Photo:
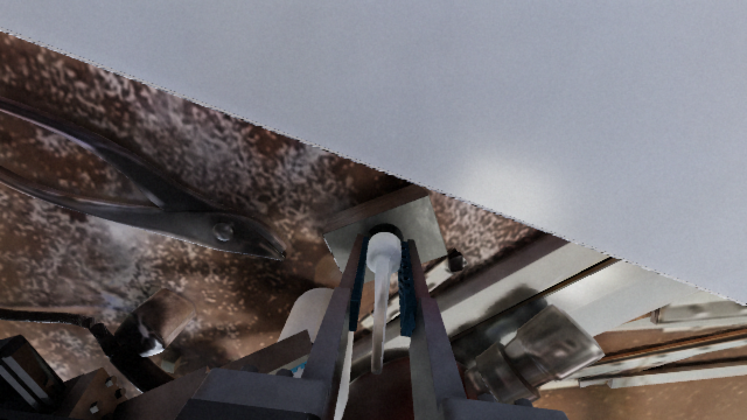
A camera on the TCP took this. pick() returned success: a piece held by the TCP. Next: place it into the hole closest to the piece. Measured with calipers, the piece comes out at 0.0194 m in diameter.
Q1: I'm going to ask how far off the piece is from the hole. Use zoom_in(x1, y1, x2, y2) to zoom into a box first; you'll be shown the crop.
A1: zoom_in(330, 210, 480, 360)
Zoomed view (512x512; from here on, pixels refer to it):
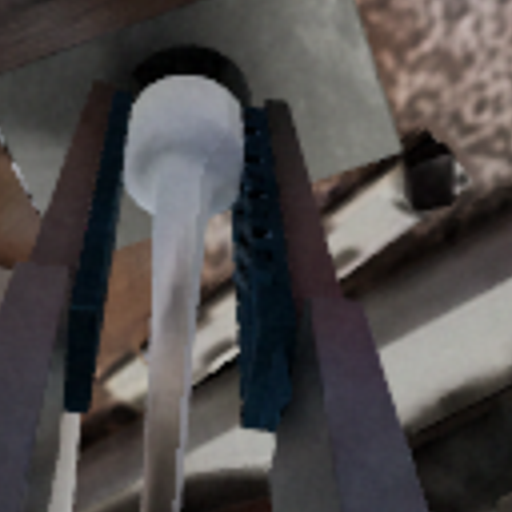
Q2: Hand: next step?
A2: Tilt the piece's back end 6.7° to the right, pivoting on its leading end. Then push it straight in.
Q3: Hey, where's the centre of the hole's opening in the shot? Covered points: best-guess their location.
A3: (186, 104)
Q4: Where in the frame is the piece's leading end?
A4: (186, 125)
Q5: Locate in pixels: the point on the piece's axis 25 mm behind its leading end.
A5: (180, 219)
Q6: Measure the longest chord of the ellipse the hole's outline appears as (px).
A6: 130
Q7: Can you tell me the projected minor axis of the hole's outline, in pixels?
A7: 115
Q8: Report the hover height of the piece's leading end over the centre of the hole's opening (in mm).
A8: 6.8
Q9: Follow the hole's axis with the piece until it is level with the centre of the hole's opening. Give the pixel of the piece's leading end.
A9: (183, 107)
